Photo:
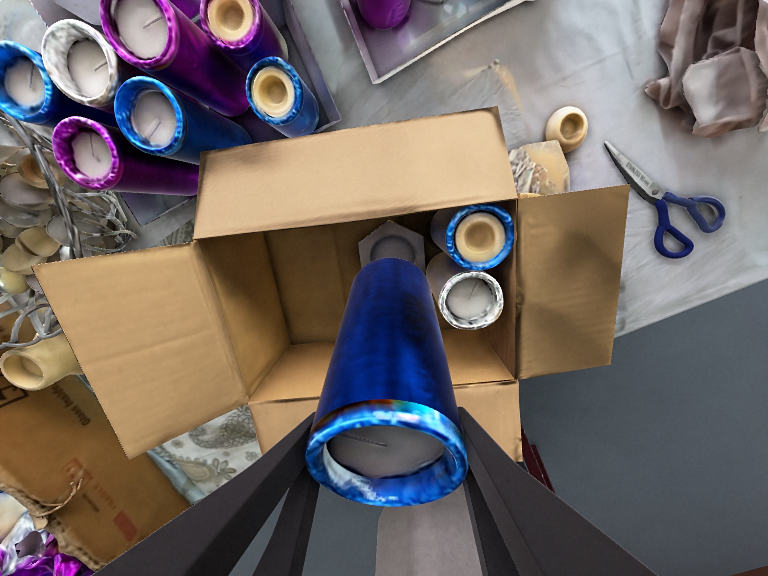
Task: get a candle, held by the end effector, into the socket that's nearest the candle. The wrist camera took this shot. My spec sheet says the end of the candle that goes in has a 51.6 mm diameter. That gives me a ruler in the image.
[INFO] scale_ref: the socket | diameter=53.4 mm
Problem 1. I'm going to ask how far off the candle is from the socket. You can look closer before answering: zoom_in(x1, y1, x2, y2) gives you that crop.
zoom_in(250, 150, 600, 500)
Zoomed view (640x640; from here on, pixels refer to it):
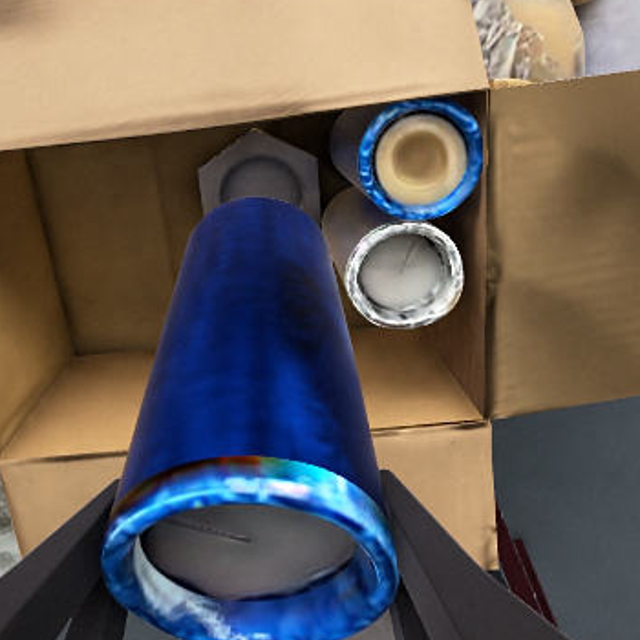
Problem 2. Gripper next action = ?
Swing the candle's tail end 12.8° up in the image, pivoting on its leading end. Shift the candle 0.9 mm down in the image. Then slide it straight in.
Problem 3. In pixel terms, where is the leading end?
(257, 260)
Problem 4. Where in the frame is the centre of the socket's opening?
(260, 198)
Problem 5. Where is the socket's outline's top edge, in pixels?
(260, 154)
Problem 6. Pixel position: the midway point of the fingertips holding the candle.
(252, 497)
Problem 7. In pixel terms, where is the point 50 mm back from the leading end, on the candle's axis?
(255, 353)
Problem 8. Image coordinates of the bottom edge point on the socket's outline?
(259, 240)
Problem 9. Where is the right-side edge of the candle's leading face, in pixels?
(328, 261)
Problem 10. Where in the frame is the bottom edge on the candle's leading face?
(256, 318)
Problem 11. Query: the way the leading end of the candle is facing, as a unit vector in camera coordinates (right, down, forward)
[0.03, -0.49, 0.87]
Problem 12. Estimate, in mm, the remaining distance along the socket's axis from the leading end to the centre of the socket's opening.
Can't tell exactly when looking along the axis: about 118 to 150 mm. A look from the side would help.
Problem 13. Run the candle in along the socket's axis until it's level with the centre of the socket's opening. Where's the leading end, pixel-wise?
(260, 197)
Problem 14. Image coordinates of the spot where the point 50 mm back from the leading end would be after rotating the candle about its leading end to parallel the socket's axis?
(254, 318)
